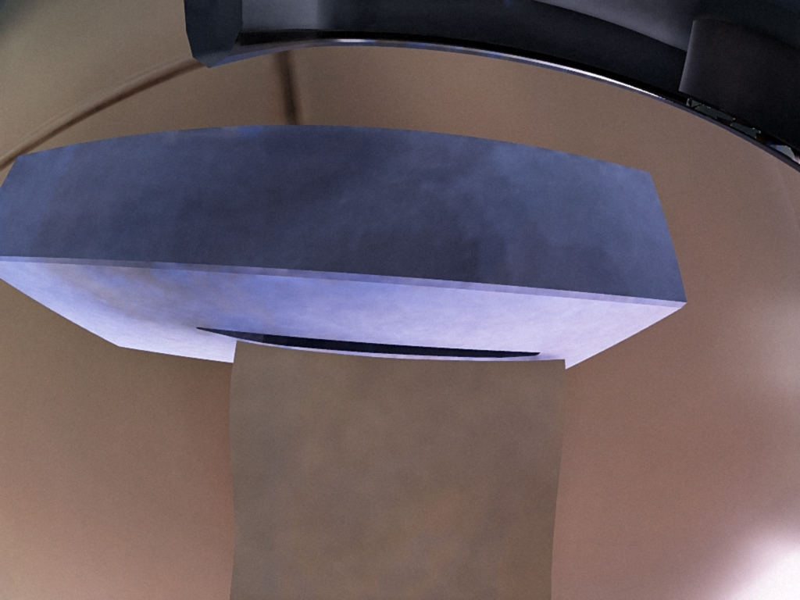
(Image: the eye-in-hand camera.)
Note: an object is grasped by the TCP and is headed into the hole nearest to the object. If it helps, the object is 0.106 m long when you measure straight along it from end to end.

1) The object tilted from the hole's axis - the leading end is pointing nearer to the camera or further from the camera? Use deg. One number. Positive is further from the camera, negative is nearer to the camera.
+1

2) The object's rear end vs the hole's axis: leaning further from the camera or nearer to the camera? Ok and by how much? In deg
nearer, 1 degree

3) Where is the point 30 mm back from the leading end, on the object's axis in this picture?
(392, 534)

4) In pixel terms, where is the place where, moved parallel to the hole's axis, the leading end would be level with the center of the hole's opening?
(404, 351)

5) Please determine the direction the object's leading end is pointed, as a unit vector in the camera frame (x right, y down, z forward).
[0.06, -0.92, 0.39]

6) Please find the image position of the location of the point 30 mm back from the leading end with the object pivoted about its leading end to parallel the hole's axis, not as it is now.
(394, 533)

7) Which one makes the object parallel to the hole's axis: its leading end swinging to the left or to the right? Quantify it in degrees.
left, 1 degree

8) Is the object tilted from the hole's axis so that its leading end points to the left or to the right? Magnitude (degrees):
right, 1 degree

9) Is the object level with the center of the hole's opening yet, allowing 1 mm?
yes

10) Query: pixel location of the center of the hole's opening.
(365, 347)

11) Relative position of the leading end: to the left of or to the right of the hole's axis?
right

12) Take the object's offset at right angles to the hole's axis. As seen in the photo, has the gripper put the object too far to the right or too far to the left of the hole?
It has put it too far to the right.
